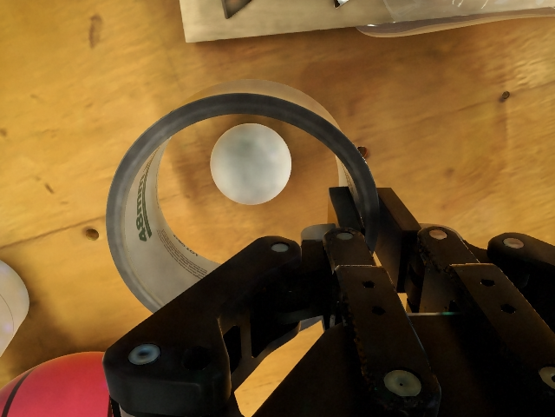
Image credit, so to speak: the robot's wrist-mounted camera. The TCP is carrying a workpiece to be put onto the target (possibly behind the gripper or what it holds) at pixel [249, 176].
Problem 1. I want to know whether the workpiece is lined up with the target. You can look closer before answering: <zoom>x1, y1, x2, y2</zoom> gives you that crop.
<zoom>120, 0, 440, 320</zoom>
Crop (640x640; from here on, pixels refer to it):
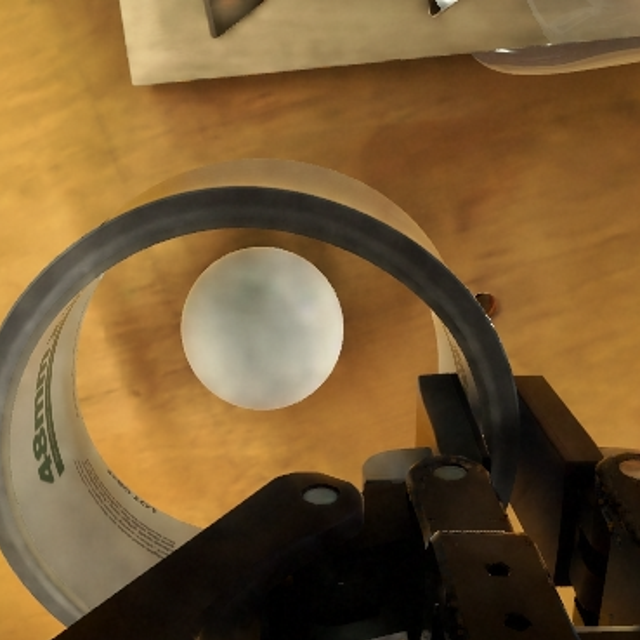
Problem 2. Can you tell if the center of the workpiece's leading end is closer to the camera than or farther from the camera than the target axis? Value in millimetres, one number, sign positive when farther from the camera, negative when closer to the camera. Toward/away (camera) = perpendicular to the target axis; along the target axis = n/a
0.3
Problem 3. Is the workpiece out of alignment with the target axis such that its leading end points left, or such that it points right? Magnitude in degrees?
0 degrees
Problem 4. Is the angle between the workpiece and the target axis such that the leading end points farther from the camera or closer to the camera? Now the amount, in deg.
farther, 2 degrees
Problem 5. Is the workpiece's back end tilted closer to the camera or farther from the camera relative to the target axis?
closer
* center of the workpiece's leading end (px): [254, 371]
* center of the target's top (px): [258, 353]
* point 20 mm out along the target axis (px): [253, 384]
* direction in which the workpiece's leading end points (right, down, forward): [-0.01, -0.35, 0.94]
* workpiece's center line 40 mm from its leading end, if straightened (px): [242, 447]
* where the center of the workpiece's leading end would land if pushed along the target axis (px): [257, 354]
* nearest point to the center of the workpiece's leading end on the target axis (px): [255, 370]
